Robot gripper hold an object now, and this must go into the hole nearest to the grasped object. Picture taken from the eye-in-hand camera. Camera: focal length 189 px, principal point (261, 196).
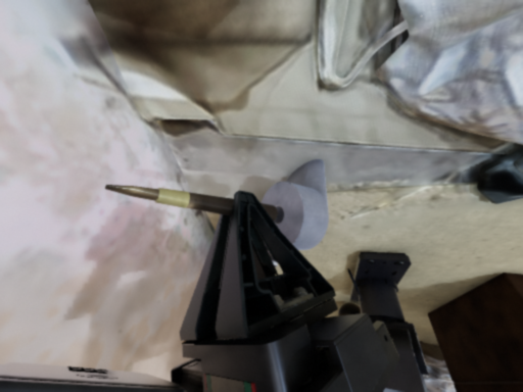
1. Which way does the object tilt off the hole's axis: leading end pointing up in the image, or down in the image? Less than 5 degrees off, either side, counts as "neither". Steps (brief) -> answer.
Leading end at (272, 213)
50 mm back along its center line: (218, 205)
If it were straight, that would be at (214, 206)
The difference has a component of 2.2 px up in the image
At about 1.52 px/mm, that's 2.2 / 1.52 = 1.4 mm
Its rear end leans asin(1.4 / 50) = 2° that way, so its leading end points down in the image
So: neither
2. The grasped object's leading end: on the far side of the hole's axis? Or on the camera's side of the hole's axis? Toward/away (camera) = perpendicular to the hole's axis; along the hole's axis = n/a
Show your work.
Leading end at (272, 213), hole at (277, 214)
Gap along the axis ≈ 10.9 mm
Pushed straight in, it lands at (282, 215)
Its miss has a component of 4.1 px towards the camera
Scale that way ≈ 0.76 px/mm
Offset = 4.1 / 0.76 = 5.4 mm
So: camera's side
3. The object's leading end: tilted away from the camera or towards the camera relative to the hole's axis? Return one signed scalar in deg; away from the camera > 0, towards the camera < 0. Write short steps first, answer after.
If it were straight, the object would be seen about 51° from end-on
It's seen about 45° from end-on
Its rear end leans 51 - 45 = 6° towards the camera, so its leading end points away from the camera
So: 6
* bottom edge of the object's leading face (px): (271, 222)
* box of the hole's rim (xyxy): [272, 206, 283, 223]
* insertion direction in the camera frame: [0.81, 0.15, 0.57]
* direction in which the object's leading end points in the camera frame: [0.74, 0.17, 0.65]
